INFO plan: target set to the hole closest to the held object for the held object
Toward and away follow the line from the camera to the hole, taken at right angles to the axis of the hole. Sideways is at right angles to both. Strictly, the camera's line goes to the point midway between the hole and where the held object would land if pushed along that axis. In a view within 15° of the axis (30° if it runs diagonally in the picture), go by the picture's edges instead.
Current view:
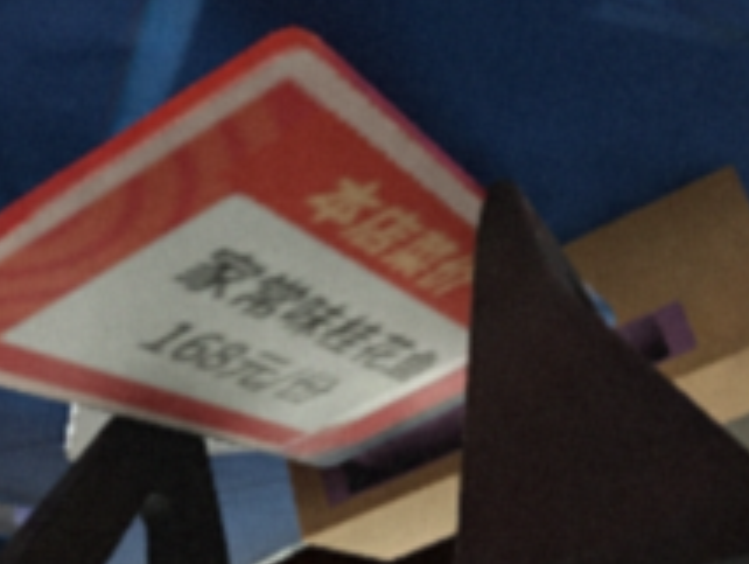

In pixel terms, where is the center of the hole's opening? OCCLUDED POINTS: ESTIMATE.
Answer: [495, 409]
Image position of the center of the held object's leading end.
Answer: [465, 393]
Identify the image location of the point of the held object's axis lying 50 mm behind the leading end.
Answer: [303, 317]
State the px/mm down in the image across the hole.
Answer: 5.6
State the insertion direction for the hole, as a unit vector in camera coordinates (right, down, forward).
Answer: [0.43, 0.30, 0.85]
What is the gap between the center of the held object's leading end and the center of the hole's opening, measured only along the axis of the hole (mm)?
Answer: 7.0 mm
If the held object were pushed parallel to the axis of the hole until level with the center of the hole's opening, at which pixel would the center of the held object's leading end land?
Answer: [482, 403]
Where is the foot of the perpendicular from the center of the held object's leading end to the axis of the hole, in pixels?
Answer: [479, 399]
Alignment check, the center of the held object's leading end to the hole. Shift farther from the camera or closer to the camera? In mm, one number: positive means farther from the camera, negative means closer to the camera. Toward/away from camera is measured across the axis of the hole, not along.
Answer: -3.0
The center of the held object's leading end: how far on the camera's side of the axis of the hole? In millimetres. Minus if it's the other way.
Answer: -3.0
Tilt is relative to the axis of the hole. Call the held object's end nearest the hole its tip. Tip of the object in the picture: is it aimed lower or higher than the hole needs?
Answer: higher
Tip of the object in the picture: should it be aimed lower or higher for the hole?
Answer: lower
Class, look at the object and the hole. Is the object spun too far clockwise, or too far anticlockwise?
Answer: anticlockwise
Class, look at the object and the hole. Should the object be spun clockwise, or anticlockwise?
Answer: clockwise
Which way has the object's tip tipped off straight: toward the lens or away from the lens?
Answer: Away from the lens, by 2°.
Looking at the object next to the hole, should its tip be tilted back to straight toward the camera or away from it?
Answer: Its tip should be tilted back toward the camera.
